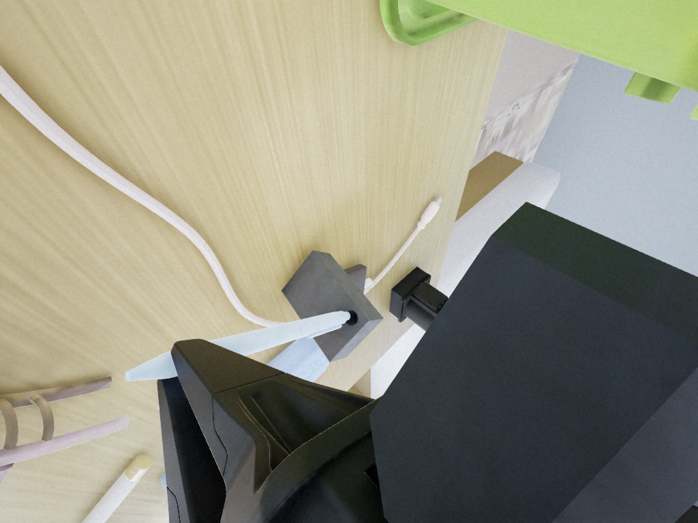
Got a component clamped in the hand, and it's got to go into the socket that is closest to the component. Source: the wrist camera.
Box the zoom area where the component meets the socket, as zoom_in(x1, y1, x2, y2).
zoom_in(310, 270, 410, 370)
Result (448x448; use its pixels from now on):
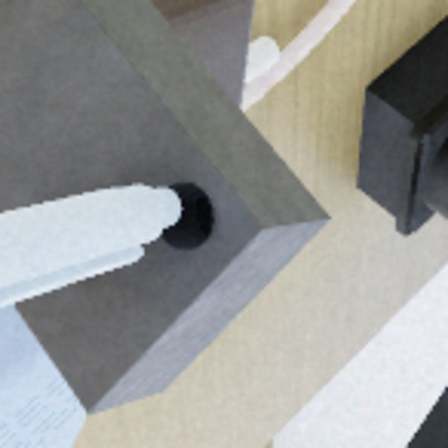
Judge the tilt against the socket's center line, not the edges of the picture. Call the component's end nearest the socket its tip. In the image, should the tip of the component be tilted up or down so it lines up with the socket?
down
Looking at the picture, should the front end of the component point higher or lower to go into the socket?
lower
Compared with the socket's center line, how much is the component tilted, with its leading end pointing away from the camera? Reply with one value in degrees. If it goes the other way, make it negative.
5
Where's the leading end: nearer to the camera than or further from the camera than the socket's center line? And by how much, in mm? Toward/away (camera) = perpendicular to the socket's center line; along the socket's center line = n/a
further, 3 mm
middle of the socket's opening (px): (184, 216)
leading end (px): (163, 207)
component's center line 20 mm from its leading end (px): (103, 223)
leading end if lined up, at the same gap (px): (179, 216)
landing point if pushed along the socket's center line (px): (168, 206)
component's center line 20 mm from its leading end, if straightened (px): (91, 215)
